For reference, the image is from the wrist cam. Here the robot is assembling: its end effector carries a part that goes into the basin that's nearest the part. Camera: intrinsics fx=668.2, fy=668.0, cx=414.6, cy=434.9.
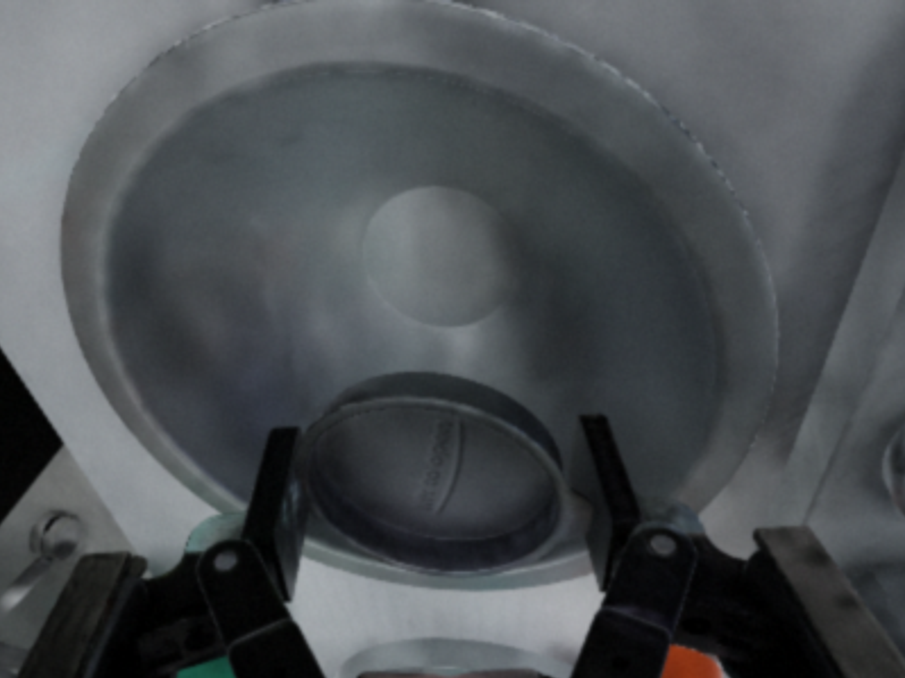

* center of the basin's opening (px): (393, 399)
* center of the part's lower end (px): (435, 466)
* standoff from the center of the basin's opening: 9.0 mm
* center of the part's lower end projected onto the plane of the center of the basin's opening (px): (441, 440)

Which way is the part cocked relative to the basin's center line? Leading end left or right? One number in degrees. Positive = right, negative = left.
-1

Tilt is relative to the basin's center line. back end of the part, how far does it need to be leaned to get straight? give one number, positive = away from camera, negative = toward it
-2°

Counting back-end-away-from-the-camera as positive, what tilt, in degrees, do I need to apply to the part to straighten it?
-2 degrees

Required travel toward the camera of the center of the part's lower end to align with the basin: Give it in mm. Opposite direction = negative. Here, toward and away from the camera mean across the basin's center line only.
9.3

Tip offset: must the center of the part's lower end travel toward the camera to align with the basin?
yes
